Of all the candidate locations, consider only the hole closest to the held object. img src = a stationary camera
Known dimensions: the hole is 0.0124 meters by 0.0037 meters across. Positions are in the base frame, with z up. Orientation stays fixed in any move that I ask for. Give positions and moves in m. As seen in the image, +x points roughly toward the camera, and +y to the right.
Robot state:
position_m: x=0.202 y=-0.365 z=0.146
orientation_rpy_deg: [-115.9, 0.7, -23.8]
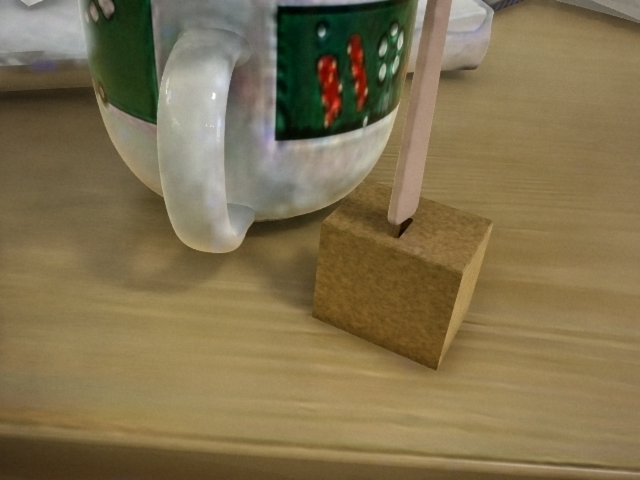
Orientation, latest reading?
[-115.9, 0.7, -23.8]

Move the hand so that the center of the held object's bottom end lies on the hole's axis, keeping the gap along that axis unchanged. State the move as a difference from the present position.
x=0.000 y=0.000 z=0.000
